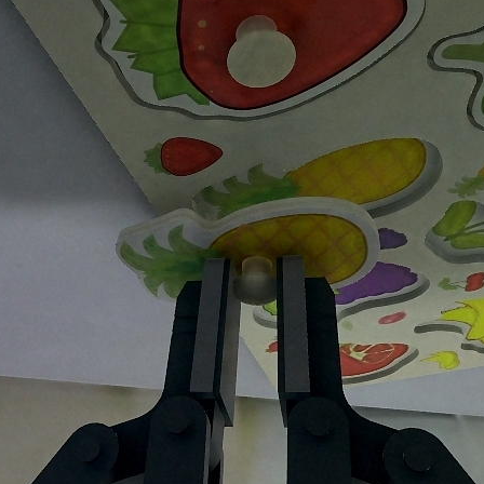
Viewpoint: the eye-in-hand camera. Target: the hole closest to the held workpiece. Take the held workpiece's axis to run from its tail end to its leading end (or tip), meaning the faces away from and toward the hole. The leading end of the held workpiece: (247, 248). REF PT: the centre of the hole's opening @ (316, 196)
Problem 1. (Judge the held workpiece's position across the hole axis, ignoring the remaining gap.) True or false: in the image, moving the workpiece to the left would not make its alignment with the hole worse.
False
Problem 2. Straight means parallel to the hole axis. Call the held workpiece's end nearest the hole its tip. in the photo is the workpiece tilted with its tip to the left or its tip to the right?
right
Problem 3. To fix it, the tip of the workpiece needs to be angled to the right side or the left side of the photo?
It needs to be angled to the left side.
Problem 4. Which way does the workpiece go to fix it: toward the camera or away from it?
Away from the camera, 6.9 mm.
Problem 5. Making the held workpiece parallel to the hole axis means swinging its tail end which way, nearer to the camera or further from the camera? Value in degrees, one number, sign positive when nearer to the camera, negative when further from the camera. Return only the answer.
-8
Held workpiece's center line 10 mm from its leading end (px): (246, 279)
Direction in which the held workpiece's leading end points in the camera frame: [0.07, -0.79, 0.61]
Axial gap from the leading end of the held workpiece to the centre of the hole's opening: 17.6 mm
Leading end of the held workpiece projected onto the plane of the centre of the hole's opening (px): (240, 195)
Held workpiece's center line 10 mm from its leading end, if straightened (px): (251, 281)
